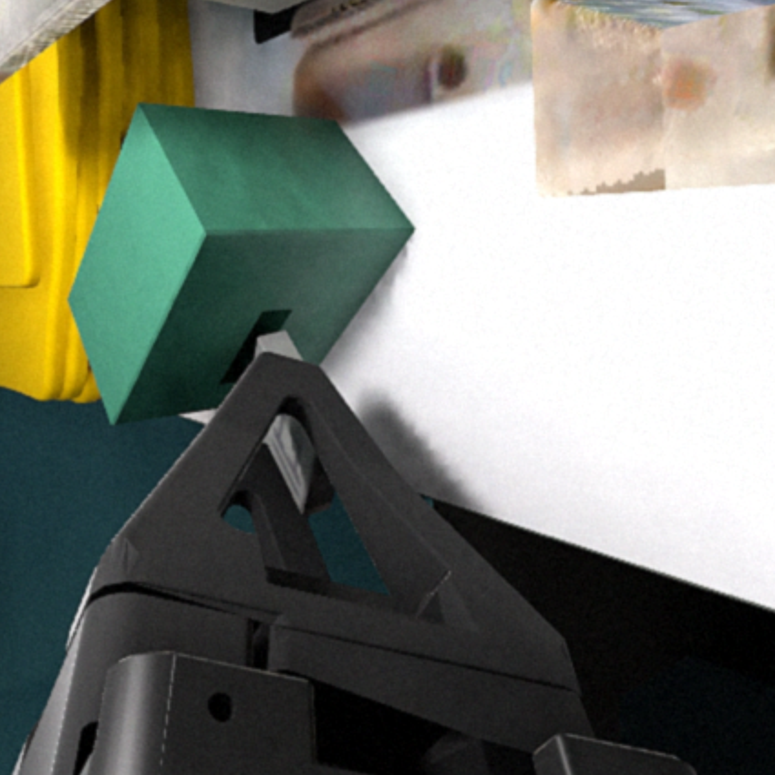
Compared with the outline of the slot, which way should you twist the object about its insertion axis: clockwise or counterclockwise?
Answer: Twist it clockwise.

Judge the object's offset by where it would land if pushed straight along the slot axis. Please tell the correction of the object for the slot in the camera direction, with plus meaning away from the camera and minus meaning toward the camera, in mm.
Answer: -3 mm

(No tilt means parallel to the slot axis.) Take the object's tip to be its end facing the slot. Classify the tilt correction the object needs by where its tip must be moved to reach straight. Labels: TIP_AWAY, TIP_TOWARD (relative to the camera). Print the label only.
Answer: TIP_TOWARD

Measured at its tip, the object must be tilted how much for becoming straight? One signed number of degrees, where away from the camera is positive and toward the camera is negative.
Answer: -6°

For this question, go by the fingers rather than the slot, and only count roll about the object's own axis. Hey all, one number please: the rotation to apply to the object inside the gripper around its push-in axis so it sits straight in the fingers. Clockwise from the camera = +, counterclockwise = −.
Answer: 16°

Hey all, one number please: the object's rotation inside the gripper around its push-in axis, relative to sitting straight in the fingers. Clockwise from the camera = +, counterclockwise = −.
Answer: -16°

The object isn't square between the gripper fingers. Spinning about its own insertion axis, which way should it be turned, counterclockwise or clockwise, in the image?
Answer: clockwise
